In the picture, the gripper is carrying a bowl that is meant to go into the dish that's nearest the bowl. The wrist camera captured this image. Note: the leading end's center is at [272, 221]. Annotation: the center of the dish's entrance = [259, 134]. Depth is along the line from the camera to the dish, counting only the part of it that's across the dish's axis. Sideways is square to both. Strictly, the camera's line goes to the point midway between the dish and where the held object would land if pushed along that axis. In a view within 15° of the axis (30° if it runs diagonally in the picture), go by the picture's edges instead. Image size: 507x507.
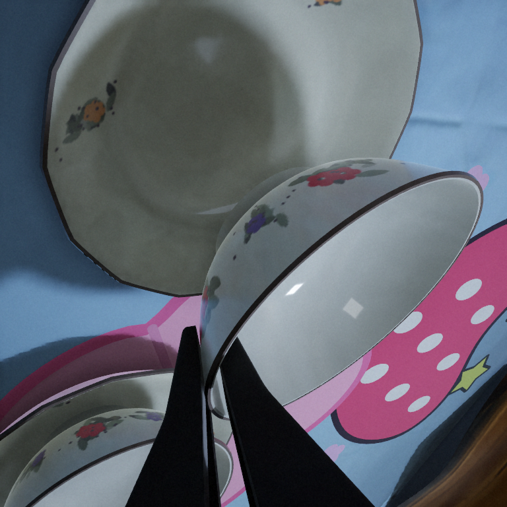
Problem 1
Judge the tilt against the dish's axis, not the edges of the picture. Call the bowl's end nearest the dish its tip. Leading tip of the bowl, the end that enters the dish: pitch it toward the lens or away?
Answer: Away

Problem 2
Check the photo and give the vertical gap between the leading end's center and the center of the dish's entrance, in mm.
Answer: 7 mm

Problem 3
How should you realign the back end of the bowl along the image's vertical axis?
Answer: Tilt it up

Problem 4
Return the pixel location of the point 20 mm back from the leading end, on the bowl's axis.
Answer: [313, 267]

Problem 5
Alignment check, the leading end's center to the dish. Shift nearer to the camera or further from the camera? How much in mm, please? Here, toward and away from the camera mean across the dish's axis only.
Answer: nearer, 21 mm

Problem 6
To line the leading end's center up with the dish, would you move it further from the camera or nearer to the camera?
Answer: nearer

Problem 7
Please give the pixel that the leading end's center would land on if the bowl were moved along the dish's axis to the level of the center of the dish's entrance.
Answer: [260, 208]
